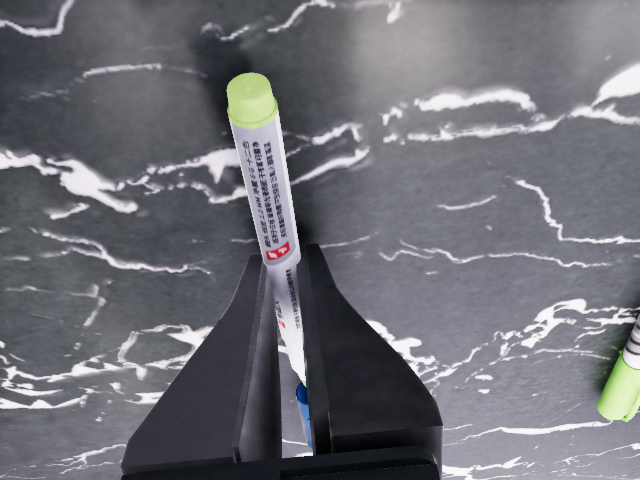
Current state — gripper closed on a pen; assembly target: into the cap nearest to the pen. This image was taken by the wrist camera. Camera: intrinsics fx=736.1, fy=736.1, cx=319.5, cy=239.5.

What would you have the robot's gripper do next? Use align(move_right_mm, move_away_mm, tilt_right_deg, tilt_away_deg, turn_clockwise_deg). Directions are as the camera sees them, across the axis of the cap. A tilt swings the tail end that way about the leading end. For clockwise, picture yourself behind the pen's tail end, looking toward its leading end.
align(0.6, 2.5, -1, 2, 0)
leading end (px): (307, 385)
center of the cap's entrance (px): (310, 391)
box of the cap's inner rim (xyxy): [297, 380, 323, 403]
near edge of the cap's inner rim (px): (313, 403)
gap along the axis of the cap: 9.7 mm
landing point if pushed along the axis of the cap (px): (310, 398)
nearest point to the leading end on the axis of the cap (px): (307, 379)
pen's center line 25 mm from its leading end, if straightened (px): (298, 349)
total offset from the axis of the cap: 2.6 mm
